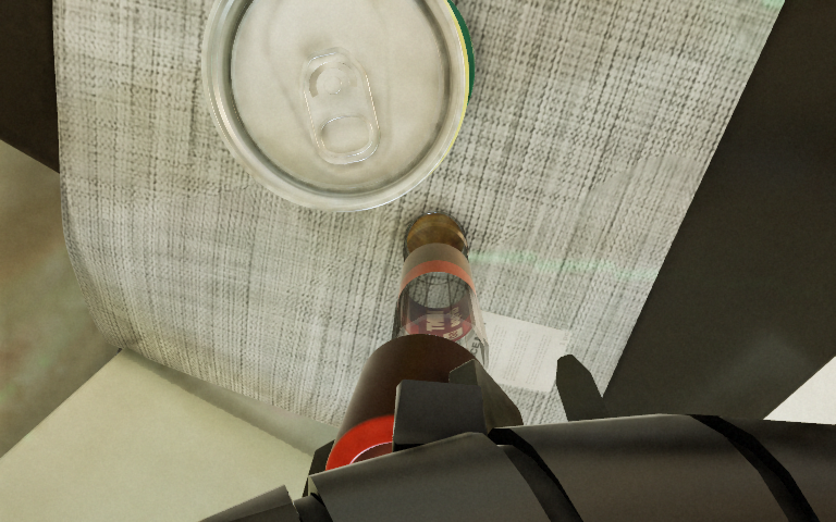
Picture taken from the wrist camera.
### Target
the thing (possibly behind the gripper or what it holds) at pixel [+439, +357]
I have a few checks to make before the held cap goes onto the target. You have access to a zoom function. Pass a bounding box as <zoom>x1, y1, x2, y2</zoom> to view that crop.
<zoom>300, 250, 570, 520</zoom>
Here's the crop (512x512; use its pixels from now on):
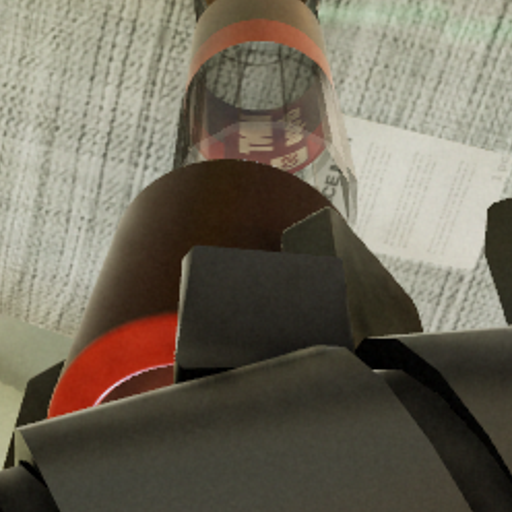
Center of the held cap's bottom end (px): [236, 273]
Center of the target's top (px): [264, 204]
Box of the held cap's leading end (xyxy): [112, 157, 363, 379]
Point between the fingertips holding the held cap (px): [223, 335]
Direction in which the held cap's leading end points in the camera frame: [0.12, -0.30, 0.95]
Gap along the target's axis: 20.8 mm
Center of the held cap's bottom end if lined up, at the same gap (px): [266, 278]
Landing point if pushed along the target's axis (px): [236, 199]
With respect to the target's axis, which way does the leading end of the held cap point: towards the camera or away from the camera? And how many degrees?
Away, 3°
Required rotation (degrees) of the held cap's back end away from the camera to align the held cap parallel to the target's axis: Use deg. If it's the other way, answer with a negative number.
3
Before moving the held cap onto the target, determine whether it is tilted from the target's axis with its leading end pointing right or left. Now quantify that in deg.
Right, 5°
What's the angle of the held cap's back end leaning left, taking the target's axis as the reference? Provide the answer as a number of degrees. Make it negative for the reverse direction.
5
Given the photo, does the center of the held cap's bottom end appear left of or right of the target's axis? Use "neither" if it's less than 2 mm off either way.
Left
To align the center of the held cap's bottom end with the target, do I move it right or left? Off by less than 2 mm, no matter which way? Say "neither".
Right
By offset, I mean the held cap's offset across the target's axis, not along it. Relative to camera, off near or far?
Near
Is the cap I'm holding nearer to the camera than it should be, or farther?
It's nearer than it should be.
